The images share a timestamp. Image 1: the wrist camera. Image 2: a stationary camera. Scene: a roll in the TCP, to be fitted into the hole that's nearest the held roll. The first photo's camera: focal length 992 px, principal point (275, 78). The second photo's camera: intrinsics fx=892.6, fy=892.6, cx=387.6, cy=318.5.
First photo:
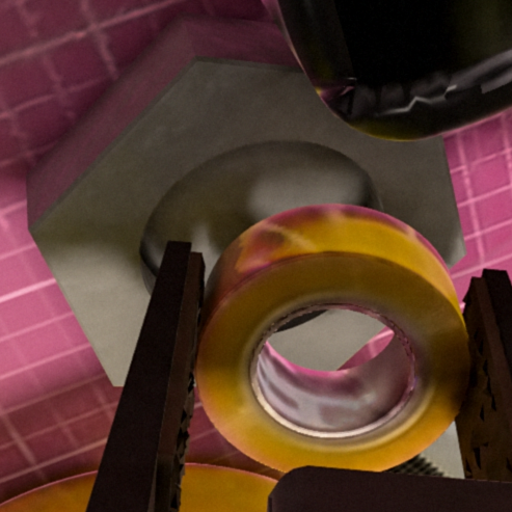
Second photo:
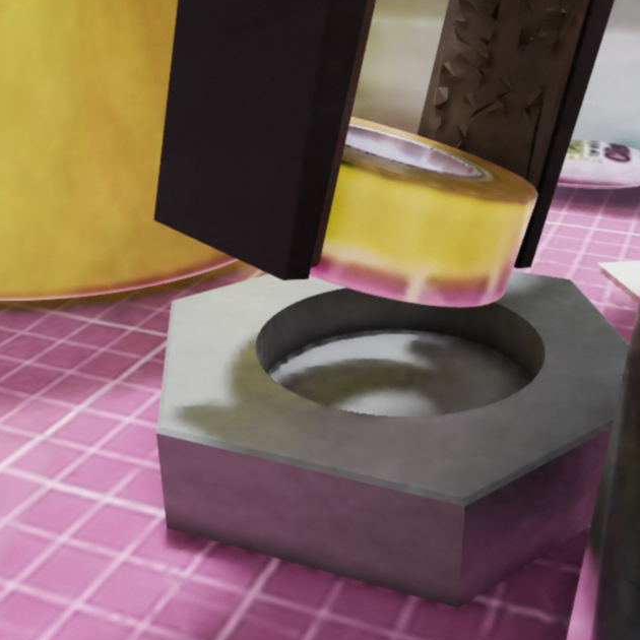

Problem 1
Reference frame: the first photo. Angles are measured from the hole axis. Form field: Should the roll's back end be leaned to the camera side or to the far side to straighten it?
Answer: The back end should be leaned 12° to the far side.
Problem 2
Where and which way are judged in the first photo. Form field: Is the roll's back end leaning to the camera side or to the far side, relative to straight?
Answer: The back end leans 12° to the camera side.
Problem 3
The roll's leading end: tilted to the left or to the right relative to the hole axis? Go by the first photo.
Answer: Right
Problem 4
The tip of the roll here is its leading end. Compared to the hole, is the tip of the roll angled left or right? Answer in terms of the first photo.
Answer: Right.
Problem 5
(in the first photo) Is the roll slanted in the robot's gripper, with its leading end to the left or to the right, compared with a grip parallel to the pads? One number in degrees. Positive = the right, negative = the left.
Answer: 0
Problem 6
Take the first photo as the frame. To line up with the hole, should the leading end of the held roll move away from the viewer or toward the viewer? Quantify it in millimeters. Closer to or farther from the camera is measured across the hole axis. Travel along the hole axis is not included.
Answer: 4 mm toward
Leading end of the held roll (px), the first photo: (329, 314)
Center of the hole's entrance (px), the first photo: (264, 244)
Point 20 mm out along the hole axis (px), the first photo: (290, 319)
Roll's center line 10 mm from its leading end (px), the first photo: (331, 350)
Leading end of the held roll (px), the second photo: (362, 247)
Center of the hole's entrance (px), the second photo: (400, 340)
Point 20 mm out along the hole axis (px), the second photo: (403, 226)
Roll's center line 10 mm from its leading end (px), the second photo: (380, 184)
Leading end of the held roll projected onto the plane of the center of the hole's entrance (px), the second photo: (361, 353)
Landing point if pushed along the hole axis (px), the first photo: (302, 247)
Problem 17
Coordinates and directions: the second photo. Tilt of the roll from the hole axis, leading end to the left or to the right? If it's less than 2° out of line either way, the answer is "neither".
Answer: Left
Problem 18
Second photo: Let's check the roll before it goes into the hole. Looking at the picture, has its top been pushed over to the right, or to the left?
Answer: Right
